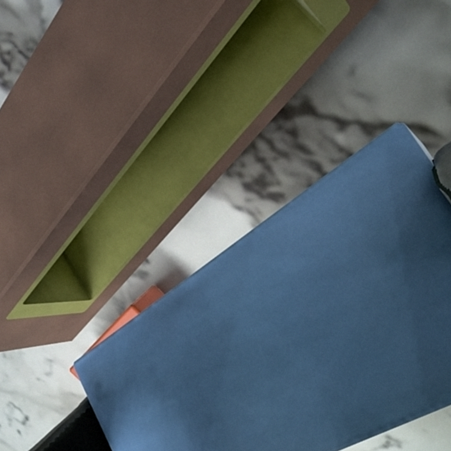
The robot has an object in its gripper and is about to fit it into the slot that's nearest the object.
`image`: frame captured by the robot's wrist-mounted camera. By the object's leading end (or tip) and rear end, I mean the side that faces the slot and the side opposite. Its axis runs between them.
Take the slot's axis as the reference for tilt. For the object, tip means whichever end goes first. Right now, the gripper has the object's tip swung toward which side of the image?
Right
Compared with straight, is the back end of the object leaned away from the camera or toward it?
Away from the camera
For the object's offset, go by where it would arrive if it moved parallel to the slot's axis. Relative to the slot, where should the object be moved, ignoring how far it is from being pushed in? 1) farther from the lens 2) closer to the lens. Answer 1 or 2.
2
